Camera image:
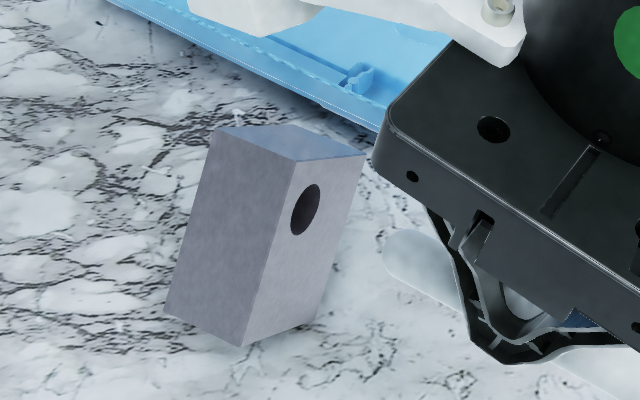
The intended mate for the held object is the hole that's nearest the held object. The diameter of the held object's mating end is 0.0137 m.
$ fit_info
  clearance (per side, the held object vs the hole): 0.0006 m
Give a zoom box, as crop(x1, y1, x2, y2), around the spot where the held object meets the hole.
crop(230, 40, 570, 380)
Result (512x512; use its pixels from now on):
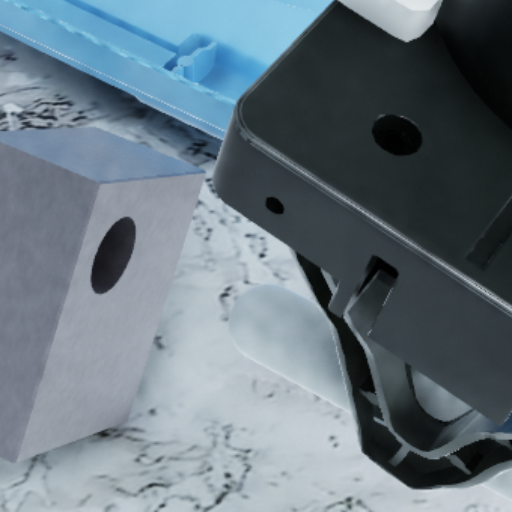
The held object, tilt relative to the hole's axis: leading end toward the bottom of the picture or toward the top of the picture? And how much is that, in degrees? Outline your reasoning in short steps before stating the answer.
Leading end at [235, 306]
30 mm back along its center line: [388, 384]
If it were straight, that would be at [393, 374]
The difference has a component of 11.7 px toward the bottom of the picture
At about 6.07 px/mm, that's 11.7 / 6.07 = 1.9 mm
Its back end leans asin(1.9 / 30) = 4° that way, so its leading end points toward the top of the picture
Final answer: 4° up
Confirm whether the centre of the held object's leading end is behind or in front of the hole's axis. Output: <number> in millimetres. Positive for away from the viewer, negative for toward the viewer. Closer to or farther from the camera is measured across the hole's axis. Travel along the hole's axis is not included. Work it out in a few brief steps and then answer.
Leading end at [235, 306], hole at [113, 255]
Gap along the axis ≈ 26.7 mm
Pushed straight in, it lands at [104, 250]
Its miss has a component of 10.2 px toward the viewer
Scale that way ≈ 2.27 px/mm
Offset = 10.2 / 2.27 = 4.5 mm
Final answer: -4.5
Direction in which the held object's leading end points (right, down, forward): [-0.82, -0.42, 0.40]
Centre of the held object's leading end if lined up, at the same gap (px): [242, 311]
